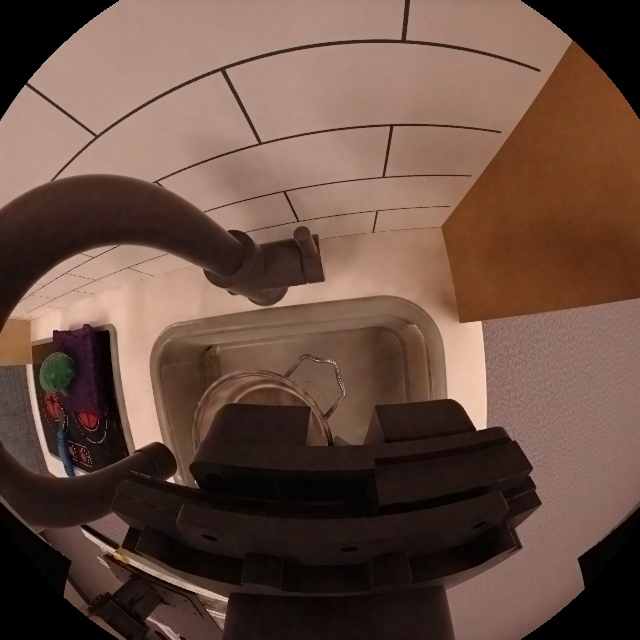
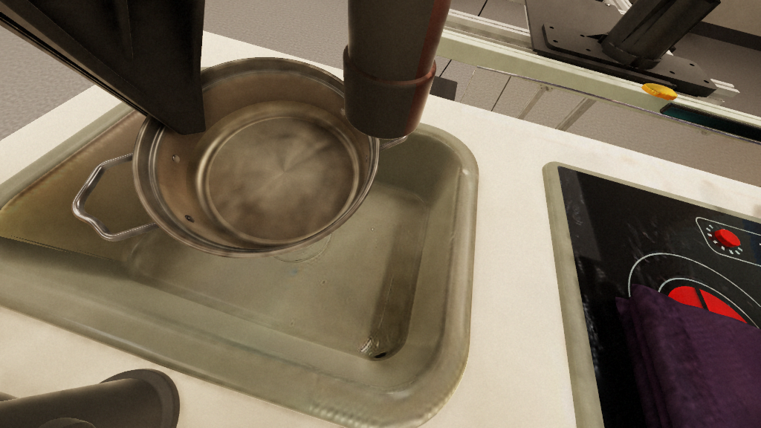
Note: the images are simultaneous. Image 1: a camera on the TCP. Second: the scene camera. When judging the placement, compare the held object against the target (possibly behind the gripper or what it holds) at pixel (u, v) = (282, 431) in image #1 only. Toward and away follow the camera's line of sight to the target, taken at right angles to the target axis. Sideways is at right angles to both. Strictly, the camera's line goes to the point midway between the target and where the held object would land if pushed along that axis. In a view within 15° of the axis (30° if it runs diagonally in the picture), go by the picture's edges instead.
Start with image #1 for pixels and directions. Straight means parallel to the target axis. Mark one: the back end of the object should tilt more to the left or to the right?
right
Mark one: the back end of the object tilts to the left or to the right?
left
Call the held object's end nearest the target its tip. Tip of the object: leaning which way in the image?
Right
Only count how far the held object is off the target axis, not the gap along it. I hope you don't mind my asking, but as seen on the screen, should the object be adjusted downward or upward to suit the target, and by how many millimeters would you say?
Upward, 4.4 mm
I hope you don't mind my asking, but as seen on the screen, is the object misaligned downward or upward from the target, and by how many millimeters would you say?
Downward, 4.4 mm
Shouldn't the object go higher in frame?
Yes
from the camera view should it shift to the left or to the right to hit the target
to the right
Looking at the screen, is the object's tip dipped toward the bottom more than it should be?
Yes
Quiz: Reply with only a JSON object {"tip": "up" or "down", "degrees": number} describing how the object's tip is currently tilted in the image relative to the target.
{"tip": "down", "degrees": 8.9}
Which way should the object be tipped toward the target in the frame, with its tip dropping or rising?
rising
